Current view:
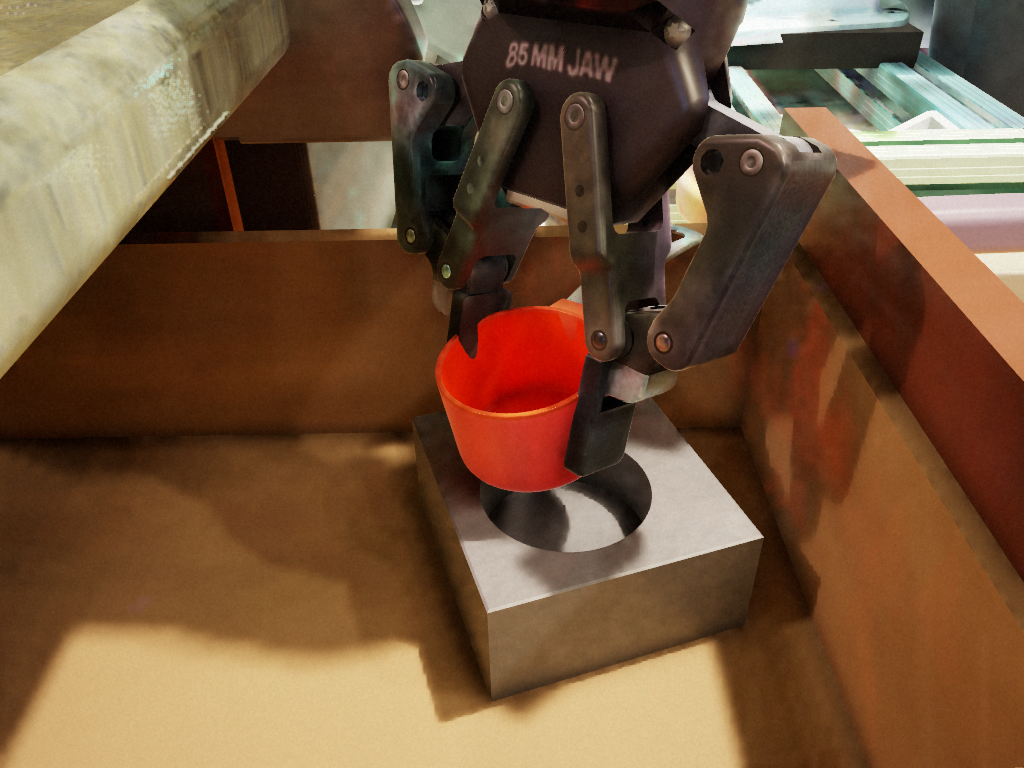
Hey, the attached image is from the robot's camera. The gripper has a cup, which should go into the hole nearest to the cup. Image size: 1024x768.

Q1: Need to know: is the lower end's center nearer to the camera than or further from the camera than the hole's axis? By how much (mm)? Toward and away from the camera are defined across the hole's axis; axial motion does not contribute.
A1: 12.9 mm further
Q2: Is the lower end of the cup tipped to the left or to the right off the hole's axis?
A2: right
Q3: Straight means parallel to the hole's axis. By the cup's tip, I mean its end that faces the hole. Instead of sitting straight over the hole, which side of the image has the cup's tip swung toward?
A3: Right
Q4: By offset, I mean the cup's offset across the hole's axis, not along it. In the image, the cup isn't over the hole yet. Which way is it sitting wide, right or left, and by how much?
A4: Left, 9.5 mm
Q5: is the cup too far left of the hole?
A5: yes
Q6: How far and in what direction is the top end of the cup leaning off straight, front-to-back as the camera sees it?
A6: 5° toward the camera
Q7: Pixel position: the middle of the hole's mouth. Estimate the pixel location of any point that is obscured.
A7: (565, 488)
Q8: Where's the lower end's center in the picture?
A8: (536, 439)
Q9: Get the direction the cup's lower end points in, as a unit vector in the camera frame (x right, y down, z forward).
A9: [0.16, 0.75, 0.64]
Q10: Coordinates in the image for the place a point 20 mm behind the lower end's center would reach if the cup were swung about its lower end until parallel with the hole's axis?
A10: (537, 390)
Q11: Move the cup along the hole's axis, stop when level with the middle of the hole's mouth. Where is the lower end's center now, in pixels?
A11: (536, 462)
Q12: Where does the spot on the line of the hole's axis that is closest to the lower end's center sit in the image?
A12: (566, 466)
